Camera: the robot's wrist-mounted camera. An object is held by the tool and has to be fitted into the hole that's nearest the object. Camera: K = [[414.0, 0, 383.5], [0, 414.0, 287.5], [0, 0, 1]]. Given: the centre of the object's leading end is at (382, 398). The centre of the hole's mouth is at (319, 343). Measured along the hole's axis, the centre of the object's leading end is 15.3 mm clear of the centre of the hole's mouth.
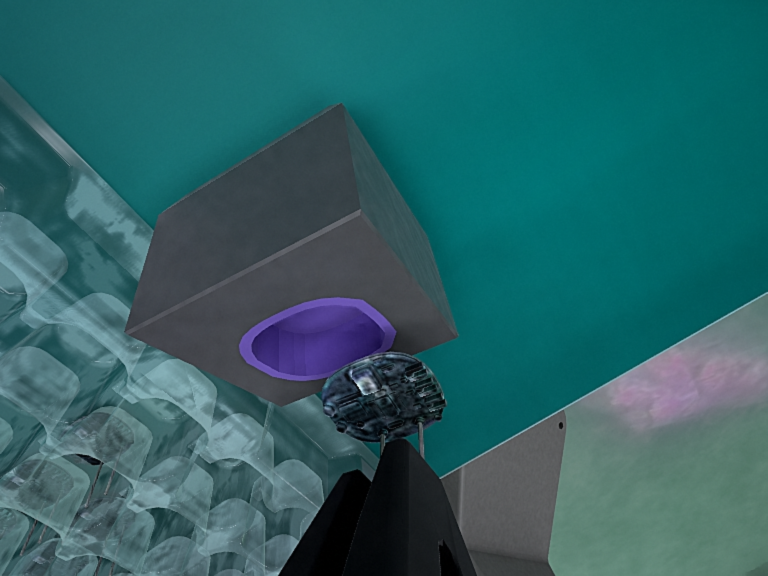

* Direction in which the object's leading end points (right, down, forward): [0.09, -0.45, 0.89]
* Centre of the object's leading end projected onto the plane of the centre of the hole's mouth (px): (372, 334)
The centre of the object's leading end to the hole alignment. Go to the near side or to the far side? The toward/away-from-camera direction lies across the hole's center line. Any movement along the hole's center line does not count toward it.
Far side
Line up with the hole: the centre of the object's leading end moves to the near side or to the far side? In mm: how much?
Far side, 1 mm
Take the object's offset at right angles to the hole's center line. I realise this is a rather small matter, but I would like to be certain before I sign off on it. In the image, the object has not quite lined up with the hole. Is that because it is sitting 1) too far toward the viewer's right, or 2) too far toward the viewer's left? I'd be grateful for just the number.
1
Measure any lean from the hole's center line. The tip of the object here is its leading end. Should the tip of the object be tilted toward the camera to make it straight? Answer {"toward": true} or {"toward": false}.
{"toward": true}
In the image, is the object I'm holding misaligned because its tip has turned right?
Yes
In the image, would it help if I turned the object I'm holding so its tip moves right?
No
